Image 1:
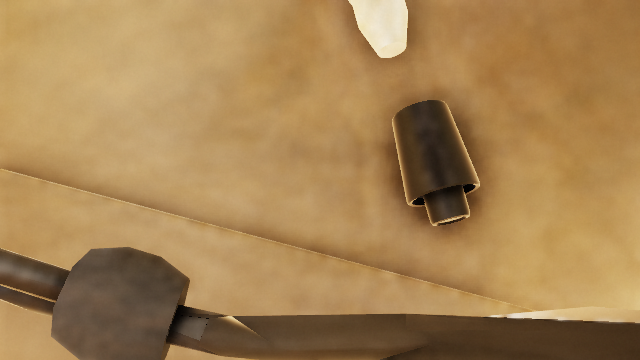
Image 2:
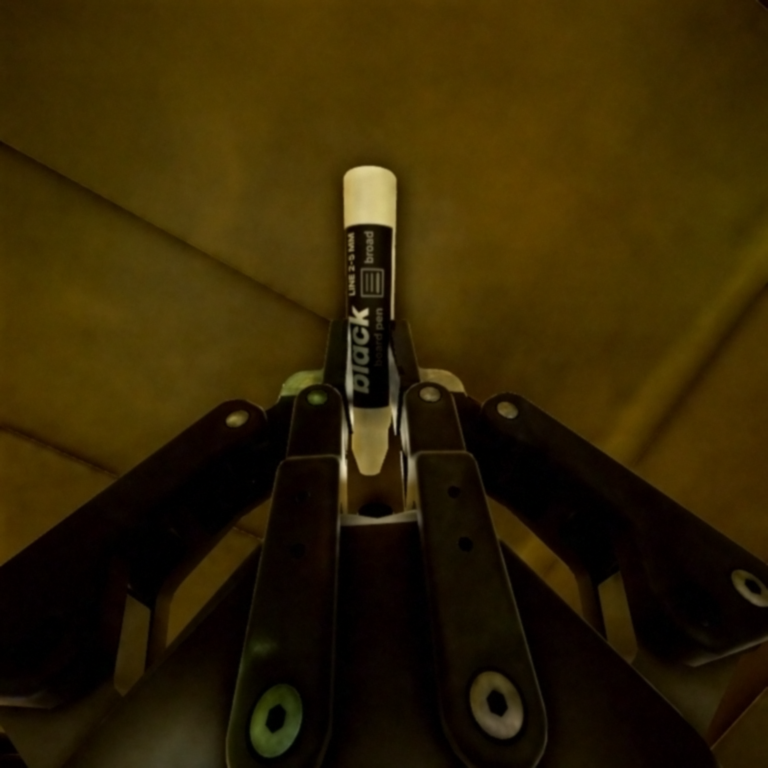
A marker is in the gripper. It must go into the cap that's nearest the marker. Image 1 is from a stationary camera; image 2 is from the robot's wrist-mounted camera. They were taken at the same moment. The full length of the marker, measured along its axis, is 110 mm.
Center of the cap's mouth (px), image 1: (419, 113)
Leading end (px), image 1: (392, 50)
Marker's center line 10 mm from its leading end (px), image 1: (383, 19)
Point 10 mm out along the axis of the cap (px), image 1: (409, 80)
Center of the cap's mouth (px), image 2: (375, 512)
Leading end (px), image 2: (369, 470)
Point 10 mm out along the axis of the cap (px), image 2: (375, 490)
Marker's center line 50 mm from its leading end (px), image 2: (369, 348)
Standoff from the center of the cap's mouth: 20 mm
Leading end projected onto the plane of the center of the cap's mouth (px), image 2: (369, 514)
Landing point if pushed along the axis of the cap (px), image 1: (410, 113)

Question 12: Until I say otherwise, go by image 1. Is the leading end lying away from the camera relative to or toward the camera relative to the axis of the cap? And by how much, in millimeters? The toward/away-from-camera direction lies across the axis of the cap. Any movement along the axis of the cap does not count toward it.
Toward, 2 mm

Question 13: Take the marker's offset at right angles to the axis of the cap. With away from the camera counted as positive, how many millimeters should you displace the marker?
2 mm

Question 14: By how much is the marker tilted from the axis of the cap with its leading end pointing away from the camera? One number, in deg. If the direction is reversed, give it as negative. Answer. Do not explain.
0
